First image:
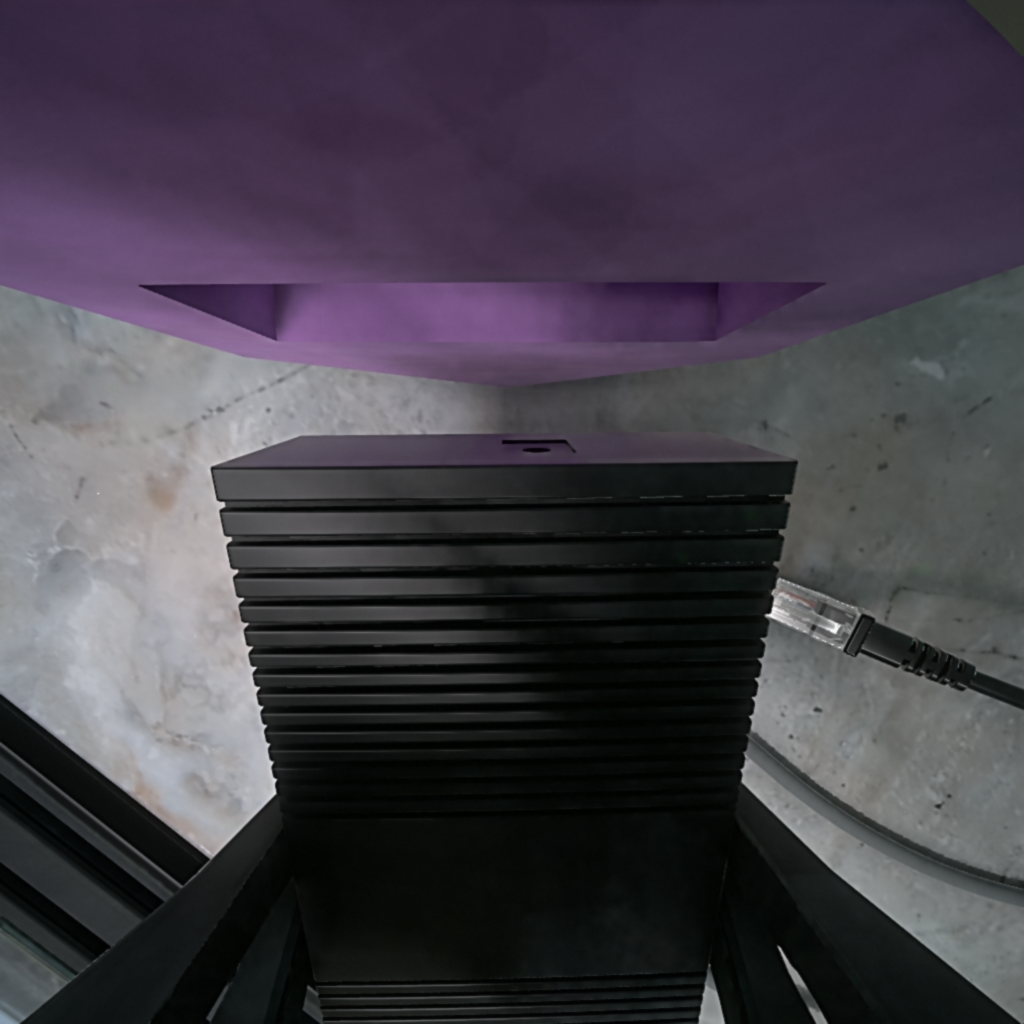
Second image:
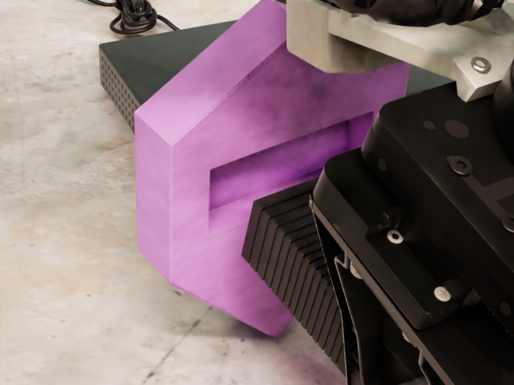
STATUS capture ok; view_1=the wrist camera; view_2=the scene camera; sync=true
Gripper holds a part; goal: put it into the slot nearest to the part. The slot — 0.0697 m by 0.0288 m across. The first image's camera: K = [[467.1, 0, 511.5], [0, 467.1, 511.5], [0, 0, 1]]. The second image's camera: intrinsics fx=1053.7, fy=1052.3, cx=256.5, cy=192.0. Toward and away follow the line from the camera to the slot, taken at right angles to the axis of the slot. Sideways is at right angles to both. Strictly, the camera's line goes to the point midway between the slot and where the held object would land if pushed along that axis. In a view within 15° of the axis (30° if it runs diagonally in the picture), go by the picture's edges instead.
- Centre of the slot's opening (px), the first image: [487, 319]
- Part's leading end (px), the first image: [506, 445]
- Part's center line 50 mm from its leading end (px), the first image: [509, 737]
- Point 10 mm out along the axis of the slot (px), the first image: [487, 398]
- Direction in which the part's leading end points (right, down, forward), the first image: [-0.01, -0.95, -0.30]
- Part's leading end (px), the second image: [327, 198]
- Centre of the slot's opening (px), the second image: [293, 172]
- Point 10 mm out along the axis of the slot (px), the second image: [310, 186]
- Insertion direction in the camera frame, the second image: [-0.58, -0.51, 0.64]
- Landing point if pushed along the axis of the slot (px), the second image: [298, 174]
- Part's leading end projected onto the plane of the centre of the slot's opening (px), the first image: [506, 322]
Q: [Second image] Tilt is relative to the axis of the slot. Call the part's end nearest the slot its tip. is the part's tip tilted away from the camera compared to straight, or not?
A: no
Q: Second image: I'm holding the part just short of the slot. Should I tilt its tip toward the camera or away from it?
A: Away from the camera.
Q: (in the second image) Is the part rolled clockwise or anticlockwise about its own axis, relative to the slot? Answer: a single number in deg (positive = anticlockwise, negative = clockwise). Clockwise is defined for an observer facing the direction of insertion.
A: -2
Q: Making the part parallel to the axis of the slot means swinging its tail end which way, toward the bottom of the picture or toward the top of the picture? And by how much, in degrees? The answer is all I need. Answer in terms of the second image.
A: Up, 5 deg
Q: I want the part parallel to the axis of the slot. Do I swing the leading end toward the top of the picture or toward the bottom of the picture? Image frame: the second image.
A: Down
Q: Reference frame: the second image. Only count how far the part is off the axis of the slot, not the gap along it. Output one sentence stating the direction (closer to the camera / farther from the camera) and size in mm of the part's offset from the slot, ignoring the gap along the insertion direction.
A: The part is 3 mm farther from the camera.
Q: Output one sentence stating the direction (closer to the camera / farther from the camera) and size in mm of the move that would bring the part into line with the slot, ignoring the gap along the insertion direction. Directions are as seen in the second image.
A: Move it 3 mm closer to the camera.
